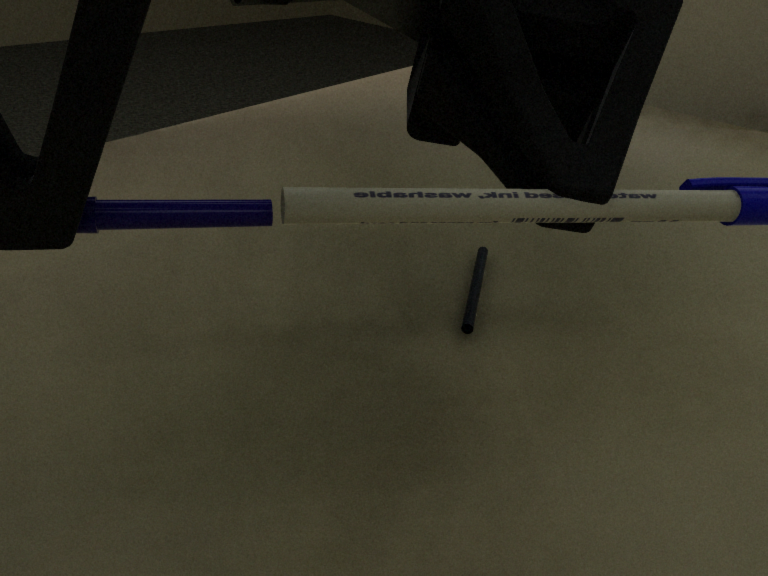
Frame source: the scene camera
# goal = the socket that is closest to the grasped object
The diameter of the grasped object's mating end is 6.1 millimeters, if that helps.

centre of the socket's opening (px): [282, 205]
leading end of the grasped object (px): [271, 212]
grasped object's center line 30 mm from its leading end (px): [129, 214]
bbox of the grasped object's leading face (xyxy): [269, 199, 272, 226]
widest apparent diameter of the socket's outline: 31 px
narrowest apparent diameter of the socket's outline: 4 px
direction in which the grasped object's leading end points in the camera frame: [0.97, -0.04, 0.26]
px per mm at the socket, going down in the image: 4.6
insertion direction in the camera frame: [0.97, -0.03, 0.26]
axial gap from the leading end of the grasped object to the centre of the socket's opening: 2.2 mm
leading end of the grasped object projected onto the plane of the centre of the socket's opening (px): [281, 212]
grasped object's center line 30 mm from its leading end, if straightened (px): [129, 213]
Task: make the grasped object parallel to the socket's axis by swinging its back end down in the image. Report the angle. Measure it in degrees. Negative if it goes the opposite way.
-1
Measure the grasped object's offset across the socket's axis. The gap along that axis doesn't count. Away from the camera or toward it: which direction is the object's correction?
Toward the camera.
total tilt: 1 degree
